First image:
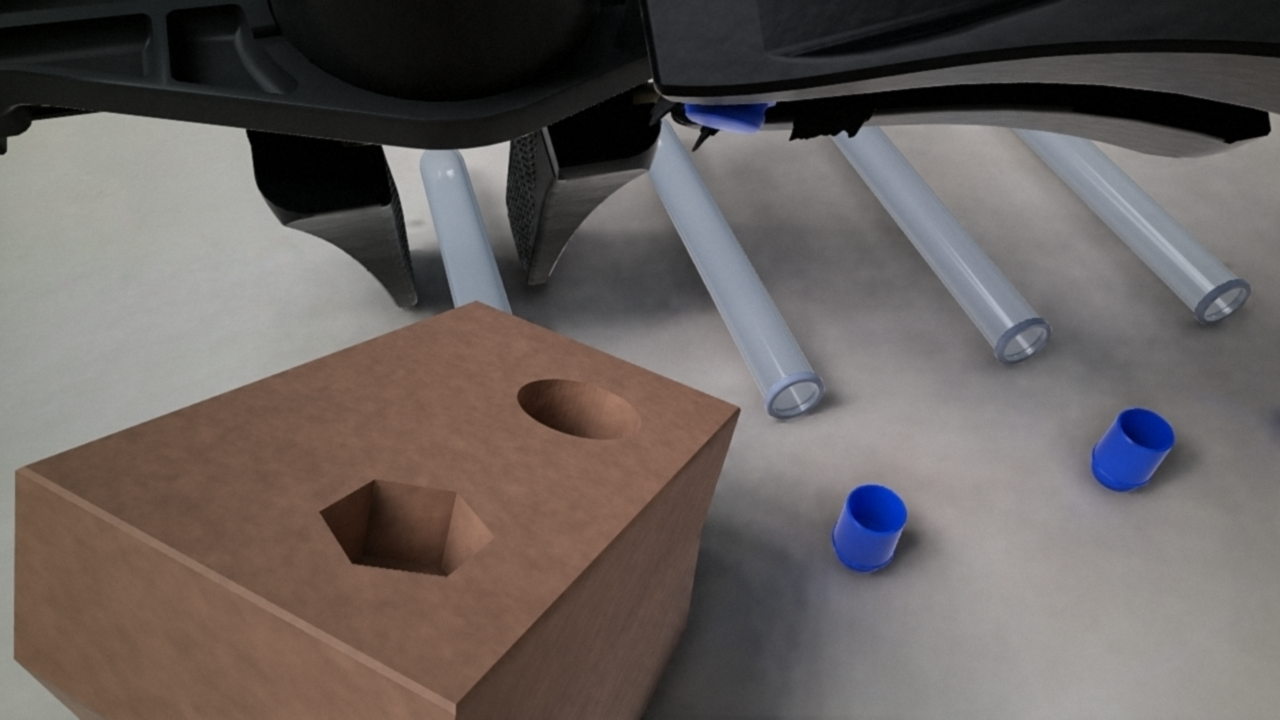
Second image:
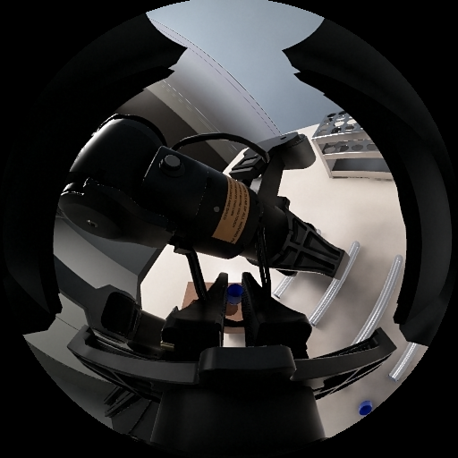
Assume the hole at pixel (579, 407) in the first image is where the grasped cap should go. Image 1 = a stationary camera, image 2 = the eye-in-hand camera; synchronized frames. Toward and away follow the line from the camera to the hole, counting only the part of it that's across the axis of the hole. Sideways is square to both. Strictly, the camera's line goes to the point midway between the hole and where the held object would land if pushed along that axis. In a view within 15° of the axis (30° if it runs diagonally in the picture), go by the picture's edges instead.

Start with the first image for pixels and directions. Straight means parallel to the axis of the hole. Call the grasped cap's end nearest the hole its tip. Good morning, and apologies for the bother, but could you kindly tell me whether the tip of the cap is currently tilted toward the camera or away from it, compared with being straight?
Toward

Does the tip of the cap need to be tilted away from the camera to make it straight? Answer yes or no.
yes

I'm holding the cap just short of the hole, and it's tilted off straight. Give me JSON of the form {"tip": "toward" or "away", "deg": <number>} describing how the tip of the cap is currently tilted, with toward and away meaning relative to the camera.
{"tip": "toward", "deg": 14}

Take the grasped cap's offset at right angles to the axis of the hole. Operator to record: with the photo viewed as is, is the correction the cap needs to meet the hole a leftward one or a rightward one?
Leftward

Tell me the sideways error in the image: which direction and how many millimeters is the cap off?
Right, 9 mm

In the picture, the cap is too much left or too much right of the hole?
Too much right

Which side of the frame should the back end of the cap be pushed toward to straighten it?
Right

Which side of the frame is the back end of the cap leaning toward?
Left

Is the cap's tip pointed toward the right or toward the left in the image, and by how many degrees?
Toward the right, 3°

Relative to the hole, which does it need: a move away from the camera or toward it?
toward
